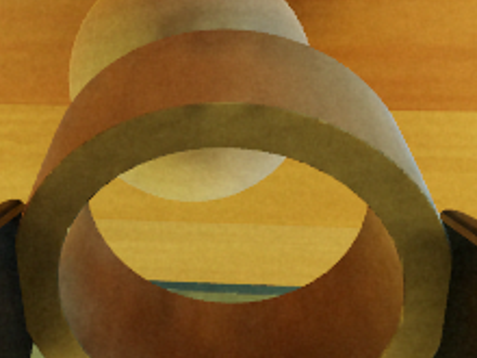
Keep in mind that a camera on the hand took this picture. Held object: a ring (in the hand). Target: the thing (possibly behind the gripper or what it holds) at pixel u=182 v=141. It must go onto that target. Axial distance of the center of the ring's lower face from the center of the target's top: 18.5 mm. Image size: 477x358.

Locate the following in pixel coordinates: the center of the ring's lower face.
(224, 193)
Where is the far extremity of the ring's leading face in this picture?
(214, 329)
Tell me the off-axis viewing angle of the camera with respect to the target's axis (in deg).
32°
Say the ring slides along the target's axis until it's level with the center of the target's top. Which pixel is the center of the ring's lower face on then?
(225, 112)
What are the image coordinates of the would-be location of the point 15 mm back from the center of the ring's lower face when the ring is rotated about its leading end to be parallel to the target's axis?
(224, 291)
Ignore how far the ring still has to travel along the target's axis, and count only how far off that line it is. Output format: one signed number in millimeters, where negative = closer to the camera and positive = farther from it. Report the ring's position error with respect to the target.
-5.1
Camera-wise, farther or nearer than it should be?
Nearer
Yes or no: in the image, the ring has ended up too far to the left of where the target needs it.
No
